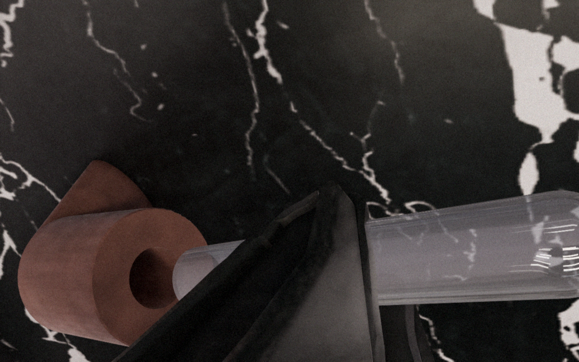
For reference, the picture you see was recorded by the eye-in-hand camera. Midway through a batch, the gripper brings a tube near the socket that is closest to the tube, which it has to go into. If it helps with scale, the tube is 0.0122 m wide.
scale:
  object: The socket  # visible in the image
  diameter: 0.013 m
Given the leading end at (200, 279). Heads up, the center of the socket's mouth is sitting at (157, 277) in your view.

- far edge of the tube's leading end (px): (226, 280)
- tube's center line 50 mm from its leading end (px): (409, 258)
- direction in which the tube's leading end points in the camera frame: [-0.66, 0.16, 0.74]
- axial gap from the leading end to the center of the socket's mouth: 19.0 mm
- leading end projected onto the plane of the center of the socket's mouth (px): (149, 277)
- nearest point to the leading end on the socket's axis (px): (208, 280)
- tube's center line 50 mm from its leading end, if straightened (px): (412, 288)

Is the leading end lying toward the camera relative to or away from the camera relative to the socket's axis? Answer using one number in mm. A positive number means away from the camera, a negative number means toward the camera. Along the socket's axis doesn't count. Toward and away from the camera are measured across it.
-1.9

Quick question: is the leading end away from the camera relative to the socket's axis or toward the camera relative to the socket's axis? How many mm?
toward, 1.9 mm

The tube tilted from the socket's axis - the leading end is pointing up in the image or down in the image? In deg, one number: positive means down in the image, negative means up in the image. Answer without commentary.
5

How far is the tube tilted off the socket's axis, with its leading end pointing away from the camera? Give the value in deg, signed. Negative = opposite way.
1
